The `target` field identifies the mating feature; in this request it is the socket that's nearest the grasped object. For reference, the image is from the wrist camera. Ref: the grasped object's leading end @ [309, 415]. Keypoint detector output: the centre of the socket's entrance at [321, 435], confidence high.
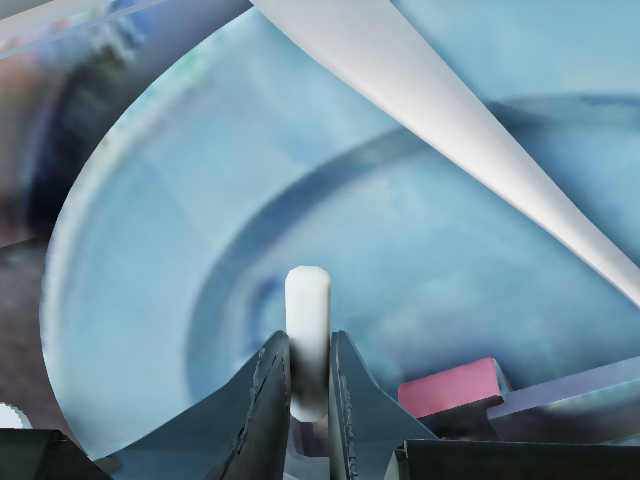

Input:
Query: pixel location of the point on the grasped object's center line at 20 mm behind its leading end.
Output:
[308, 341]
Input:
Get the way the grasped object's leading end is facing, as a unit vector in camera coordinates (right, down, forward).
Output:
[0.00, 0.85, 0.53]
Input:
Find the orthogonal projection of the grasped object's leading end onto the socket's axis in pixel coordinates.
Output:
[320, 426]
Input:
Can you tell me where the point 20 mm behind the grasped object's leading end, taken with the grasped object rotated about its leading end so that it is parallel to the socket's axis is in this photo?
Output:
[300, 348]
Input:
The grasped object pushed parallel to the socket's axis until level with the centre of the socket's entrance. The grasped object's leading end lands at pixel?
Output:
[310, 423]
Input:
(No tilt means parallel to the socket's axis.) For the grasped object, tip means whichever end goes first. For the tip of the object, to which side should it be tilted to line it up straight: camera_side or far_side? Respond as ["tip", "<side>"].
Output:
["tip", "far_side"]
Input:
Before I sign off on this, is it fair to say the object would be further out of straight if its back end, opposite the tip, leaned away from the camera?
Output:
Yes
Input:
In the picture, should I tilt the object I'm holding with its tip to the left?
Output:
No
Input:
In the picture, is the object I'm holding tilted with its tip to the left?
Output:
Yes
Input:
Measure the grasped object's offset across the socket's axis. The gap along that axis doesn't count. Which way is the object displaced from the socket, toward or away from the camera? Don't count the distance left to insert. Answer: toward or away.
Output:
away
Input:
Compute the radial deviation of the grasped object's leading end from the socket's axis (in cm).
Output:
0.41
